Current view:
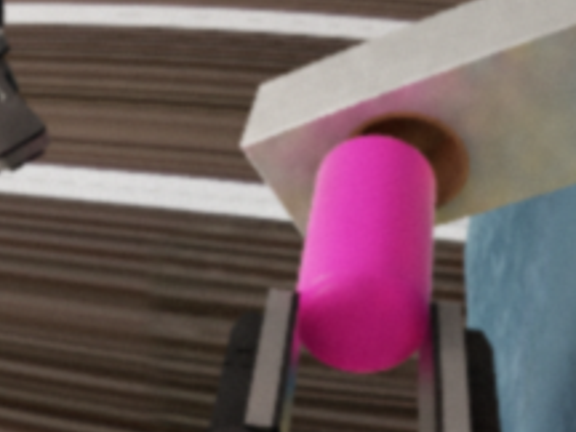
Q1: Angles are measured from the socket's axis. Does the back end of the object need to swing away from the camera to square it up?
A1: Yes

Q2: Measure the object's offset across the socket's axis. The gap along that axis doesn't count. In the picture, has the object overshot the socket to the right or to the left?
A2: It has overshot to the left.

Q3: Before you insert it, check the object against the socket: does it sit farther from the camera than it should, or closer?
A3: Closer

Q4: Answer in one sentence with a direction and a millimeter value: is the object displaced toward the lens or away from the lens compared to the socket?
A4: It is displaced 1.6 mm toward the lens.

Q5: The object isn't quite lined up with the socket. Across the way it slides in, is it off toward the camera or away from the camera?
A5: toward
